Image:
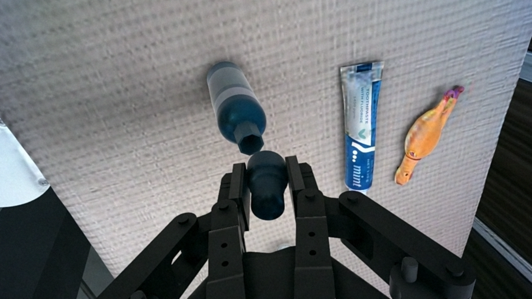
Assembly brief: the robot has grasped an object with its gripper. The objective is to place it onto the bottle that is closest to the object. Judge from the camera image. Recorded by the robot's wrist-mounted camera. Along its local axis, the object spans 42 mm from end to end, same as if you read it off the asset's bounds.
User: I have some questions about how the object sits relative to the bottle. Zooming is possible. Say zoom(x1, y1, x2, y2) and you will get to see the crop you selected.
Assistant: zoom(220, 100, 340, 220)
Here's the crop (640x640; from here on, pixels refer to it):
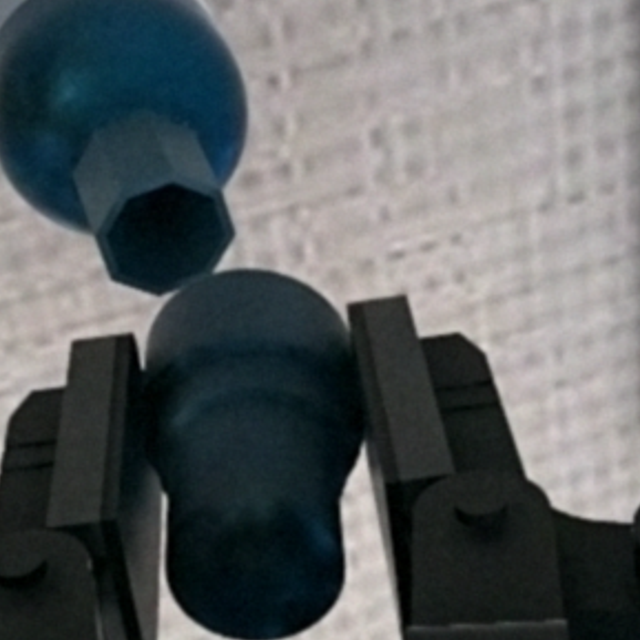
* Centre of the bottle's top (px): (165, 235)
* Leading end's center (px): (250, 355)
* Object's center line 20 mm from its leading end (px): (257, 451)
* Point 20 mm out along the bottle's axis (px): (199, 320)
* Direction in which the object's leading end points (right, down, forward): [-0.04, -0.46, 0.89]
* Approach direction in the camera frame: [-0.24, -0.53, 0.81]
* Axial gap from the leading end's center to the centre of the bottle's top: 29.1 mm
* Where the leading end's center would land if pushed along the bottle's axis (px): (195, 229)
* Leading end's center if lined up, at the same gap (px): (216, 363)
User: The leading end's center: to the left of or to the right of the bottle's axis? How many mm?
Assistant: 4.0 mm right
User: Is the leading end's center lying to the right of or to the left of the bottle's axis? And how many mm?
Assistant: 4.0 mm right
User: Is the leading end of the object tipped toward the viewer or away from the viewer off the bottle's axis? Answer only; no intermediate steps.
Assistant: Away
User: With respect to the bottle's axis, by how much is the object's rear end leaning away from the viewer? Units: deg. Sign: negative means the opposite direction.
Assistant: -9
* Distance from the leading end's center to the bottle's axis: 4.0 mm
